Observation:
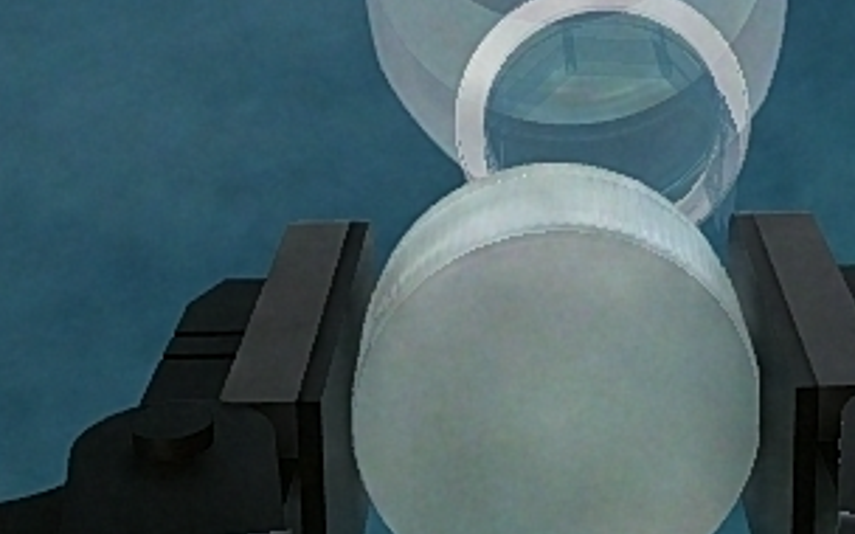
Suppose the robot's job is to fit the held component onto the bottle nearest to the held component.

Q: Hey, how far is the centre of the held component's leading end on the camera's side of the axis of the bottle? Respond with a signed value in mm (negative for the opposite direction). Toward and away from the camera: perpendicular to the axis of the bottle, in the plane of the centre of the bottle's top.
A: -3.9

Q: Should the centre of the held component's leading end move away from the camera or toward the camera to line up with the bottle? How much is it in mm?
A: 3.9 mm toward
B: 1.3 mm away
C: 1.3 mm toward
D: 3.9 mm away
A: A

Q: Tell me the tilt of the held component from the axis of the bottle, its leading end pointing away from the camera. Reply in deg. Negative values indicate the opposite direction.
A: +2

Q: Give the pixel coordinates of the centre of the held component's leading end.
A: [553, 335]

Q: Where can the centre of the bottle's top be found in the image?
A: [612, 181]

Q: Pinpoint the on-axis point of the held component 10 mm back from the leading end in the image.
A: [556, 385]

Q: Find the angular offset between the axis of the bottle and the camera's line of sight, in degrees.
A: 21

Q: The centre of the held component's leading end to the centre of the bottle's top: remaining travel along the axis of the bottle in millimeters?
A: 24.0 mm

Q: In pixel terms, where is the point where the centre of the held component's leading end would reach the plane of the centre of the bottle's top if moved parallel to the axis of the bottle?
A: [546, 227]

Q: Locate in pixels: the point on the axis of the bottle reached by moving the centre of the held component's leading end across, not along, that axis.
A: [629, 283]
